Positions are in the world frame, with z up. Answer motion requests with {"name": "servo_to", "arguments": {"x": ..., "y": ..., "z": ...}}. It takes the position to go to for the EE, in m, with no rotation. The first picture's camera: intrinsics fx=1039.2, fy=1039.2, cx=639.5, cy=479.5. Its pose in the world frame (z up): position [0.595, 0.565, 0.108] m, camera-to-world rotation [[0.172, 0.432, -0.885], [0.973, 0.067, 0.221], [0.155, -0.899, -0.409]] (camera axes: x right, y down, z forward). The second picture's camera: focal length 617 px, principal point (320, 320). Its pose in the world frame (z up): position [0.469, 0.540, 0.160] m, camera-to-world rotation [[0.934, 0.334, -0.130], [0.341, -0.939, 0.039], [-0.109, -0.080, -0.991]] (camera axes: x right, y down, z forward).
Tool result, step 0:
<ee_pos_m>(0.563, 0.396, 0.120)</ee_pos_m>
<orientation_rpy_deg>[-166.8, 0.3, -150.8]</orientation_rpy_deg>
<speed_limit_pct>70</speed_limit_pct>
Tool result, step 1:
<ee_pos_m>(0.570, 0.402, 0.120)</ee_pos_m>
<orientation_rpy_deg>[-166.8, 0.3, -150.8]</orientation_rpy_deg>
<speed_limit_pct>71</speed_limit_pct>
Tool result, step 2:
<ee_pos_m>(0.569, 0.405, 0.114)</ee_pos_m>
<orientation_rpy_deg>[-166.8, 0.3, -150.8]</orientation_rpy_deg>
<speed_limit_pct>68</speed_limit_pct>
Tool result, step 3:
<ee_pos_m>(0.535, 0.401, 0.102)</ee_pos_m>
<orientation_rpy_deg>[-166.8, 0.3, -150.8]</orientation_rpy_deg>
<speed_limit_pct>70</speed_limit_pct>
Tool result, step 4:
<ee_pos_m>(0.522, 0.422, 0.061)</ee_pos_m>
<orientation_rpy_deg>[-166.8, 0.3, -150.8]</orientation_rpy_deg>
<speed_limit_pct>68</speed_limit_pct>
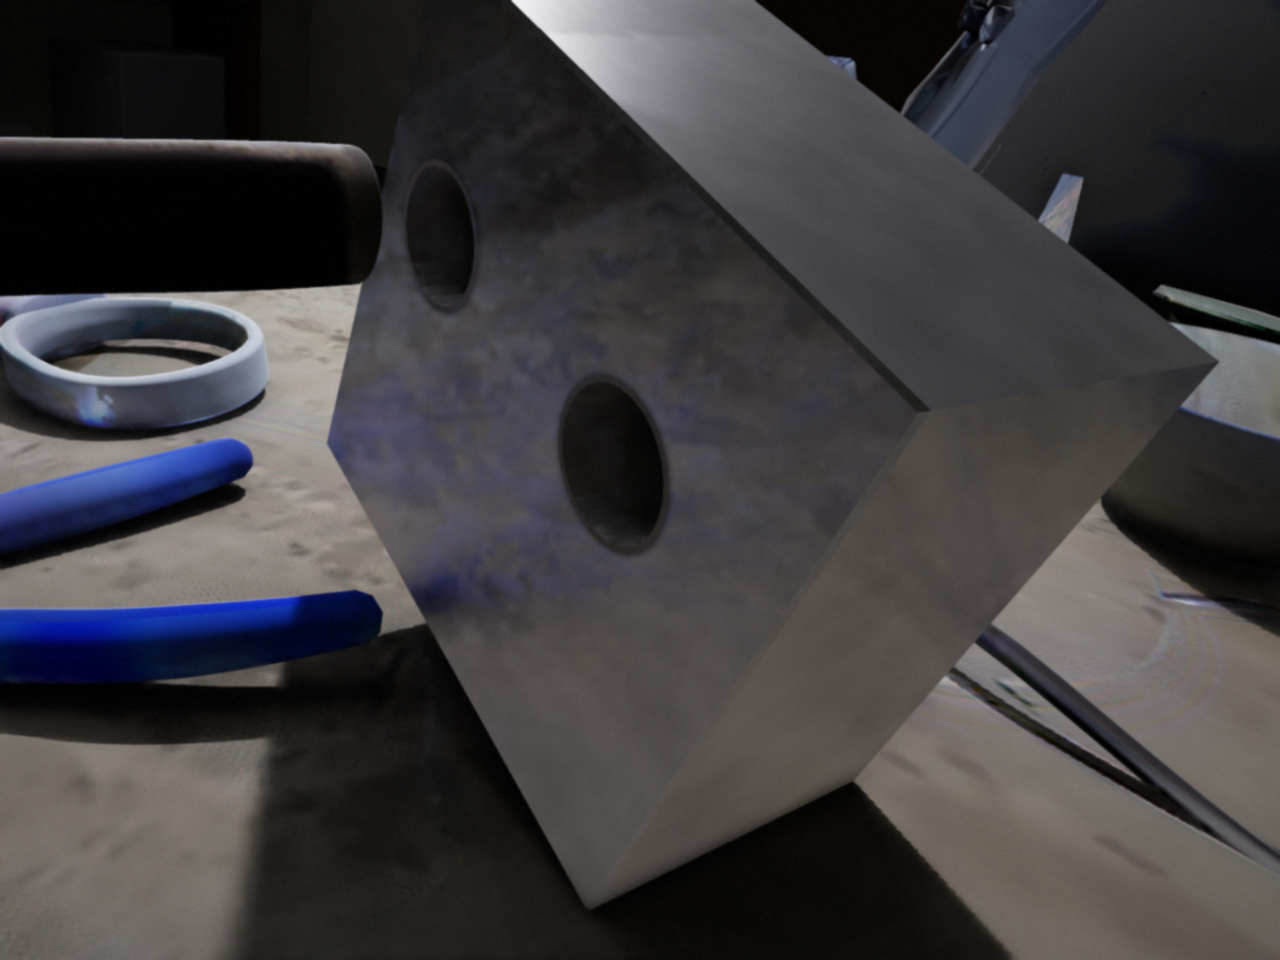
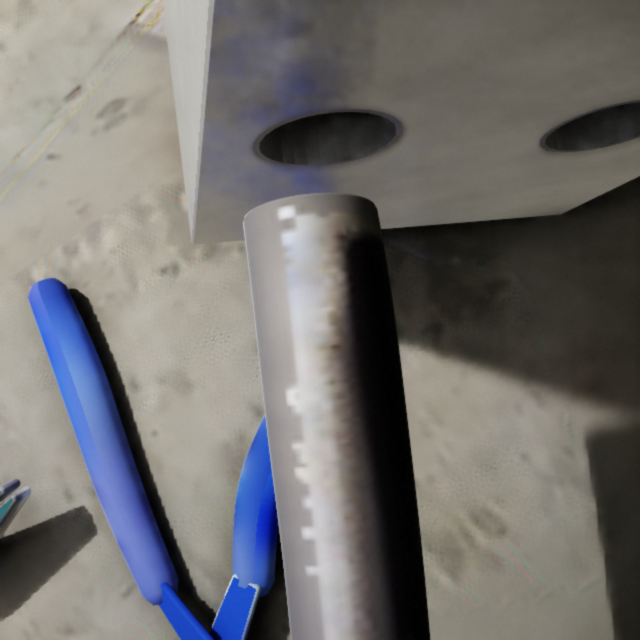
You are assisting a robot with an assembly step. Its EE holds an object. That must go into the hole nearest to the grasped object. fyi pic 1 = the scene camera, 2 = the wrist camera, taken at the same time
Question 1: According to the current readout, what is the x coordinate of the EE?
0.522
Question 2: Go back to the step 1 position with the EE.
{"name": "servo_to", "arguments": {"x": 0.570, "y": 0.402, "z": 0.120}}
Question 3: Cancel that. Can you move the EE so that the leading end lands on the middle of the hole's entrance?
{"name": "servo_to", "arguments": {"x": 0.521, "y": 0.433, "z": 0.059}}
